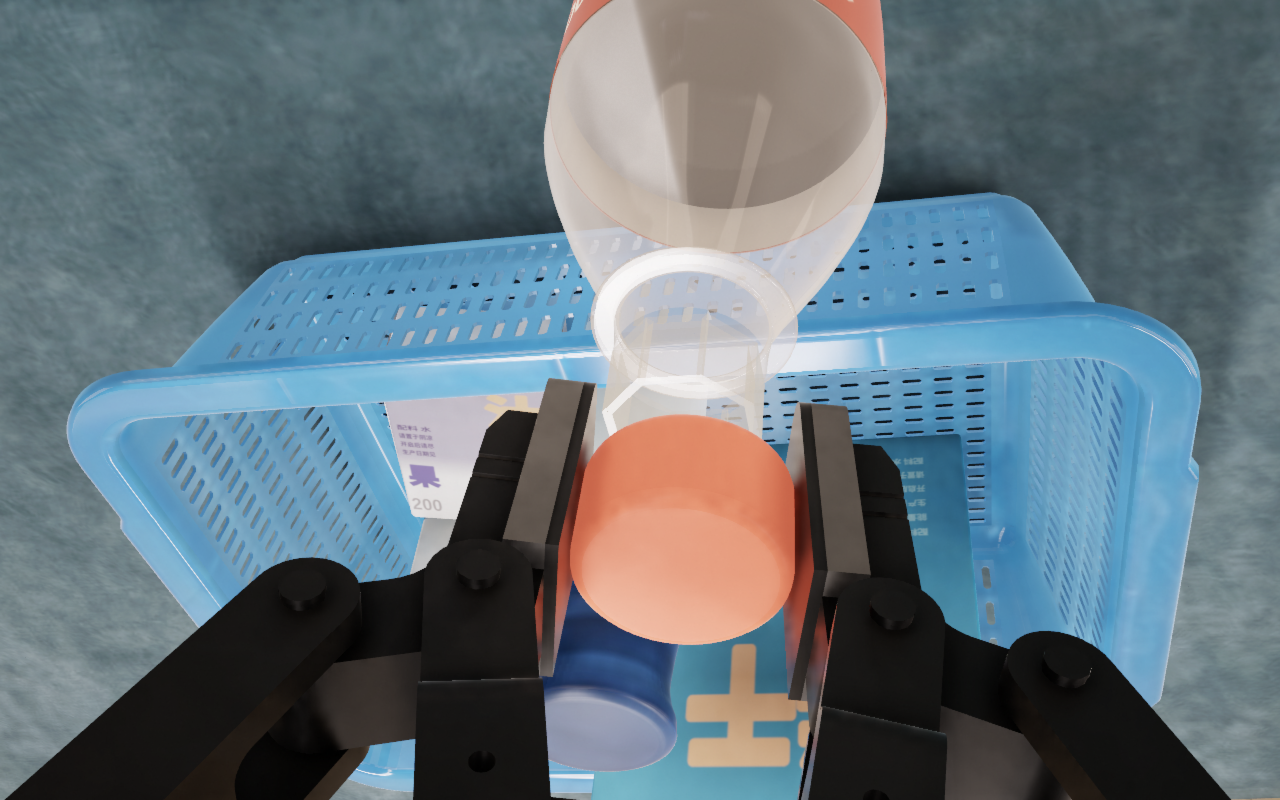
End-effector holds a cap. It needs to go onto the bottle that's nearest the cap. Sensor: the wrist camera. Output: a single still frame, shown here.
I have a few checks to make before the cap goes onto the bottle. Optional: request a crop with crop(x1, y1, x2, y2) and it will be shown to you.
crop(460, 300, 820, 660)
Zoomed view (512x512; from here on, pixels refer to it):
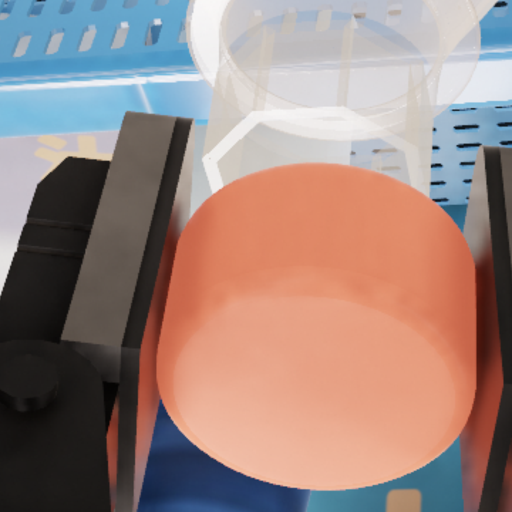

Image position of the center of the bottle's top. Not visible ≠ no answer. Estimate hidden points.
(316, 184)

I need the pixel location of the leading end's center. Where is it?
(325, 267)

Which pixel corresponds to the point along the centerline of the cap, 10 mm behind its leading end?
(318, 341)

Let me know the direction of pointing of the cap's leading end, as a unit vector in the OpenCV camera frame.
[0.09, -0.65, 0.76]

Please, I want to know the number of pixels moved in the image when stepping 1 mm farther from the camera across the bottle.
6.3

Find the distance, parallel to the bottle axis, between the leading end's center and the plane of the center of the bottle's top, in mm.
13.4 mm

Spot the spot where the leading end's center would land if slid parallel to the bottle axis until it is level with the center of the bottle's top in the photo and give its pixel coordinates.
(334, 165)

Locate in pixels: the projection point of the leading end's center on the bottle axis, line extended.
(306, 285)

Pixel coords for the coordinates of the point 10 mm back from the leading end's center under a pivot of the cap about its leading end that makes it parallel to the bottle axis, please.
(317, 350)

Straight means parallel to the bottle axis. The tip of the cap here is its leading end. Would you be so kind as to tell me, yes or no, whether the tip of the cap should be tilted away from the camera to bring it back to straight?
No

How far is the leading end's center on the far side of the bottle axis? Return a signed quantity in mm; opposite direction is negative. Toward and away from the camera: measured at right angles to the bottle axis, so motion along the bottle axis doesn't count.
-3.2

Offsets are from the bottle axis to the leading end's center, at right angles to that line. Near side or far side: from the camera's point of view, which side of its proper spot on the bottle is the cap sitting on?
Near side
